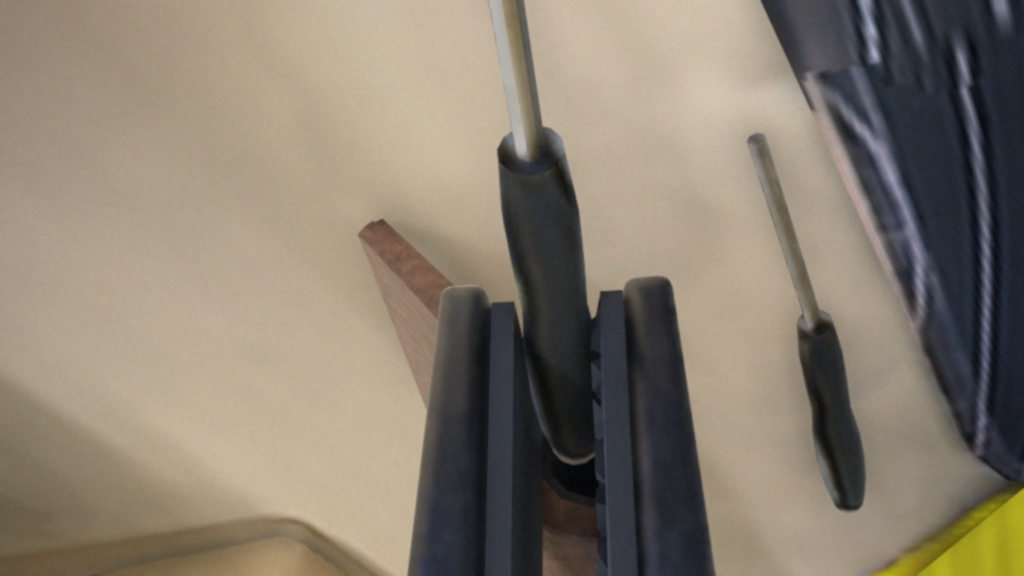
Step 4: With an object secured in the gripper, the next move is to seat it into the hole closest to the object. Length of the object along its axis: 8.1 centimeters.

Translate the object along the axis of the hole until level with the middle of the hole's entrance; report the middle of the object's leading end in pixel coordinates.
[578, 457]

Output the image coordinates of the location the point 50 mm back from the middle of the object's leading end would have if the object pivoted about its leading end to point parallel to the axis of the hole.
[498, 69]

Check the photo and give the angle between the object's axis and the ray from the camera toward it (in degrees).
26.4°

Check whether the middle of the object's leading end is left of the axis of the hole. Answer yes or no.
yes

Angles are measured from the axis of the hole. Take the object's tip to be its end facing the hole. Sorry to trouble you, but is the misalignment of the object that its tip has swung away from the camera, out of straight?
Yes

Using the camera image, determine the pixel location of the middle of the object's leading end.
[575, 443]

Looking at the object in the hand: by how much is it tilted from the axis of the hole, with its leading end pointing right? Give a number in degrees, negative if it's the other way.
-1.3

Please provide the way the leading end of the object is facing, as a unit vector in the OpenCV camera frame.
[0.12, 0.57, 0.82]

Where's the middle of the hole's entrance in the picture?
[597, 452]
